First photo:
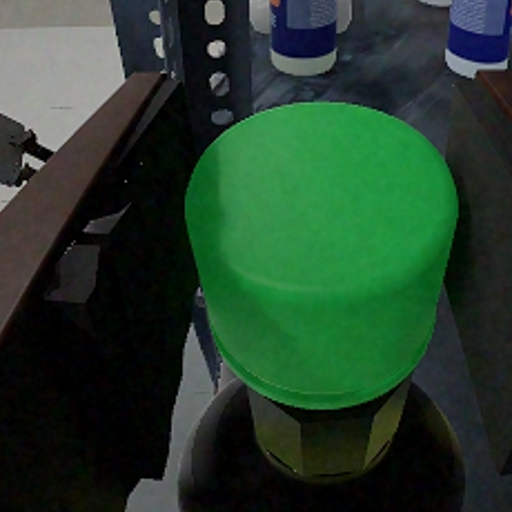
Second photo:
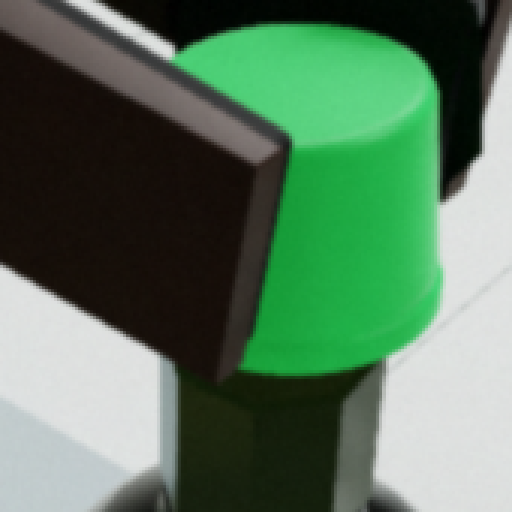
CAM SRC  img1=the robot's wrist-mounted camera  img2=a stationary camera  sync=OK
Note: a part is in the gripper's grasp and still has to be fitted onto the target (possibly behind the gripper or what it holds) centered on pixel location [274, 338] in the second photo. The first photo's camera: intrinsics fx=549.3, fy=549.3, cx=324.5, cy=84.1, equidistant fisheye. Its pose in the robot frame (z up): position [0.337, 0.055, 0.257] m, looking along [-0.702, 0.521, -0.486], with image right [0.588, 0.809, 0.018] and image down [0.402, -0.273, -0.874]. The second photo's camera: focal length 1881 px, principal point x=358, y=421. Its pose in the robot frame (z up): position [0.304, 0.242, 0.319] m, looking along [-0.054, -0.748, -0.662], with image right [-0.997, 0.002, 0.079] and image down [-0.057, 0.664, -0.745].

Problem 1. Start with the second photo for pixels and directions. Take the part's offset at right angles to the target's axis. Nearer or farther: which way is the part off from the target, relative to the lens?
Nearer
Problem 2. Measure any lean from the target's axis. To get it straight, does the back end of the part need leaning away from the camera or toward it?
Toward the camera
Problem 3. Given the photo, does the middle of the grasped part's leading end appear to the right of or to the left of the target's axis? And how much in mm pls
2.4 mm right
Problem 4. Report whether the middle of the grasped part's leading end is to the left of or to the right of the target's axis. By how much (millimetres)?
2.4 mm right
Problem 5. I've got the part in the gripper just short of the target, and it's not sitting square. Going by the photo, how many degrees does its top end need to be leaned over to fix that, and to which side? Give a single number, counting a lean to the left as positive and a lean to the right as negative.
-5°
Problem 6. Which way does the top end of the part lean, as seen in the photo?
Left
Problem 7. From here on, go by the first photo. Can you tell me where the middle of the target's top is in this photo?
x=327, y=348
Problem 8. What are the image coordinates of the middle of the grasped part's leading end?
x=322, y=307
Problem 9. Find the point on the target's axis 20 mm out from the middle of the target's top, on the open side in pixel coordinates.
x=331, y=254
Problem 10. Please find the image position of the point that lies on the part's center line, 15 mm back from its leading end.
x=321, y=241
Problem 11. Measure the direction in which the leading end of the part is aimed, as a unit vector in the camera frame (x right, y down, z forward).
[0.00, 0.81, 0.59]
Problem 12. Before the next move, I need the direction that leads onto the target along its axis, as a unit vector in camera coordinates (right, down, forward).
[-0.02, 0.87, 0.49]
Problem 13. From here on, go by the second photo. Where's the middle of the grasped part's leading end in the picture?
x=299, y=294
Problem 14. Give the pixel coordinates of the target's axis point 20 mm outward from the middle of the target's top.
x=284, y=186
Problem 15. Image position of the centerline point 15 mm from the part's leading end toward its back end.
x=295, y=170
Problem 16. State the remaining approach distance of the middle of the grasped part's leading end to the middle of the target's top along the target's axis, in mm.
6.7 mm
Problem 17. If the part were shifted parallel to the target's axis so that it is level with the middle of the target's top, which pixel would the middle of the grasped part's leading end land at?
x=296, y=343
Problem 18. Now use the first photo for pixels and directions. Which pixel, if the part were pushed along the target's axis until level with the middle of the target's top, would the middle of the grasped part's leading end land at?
x=321, y=335
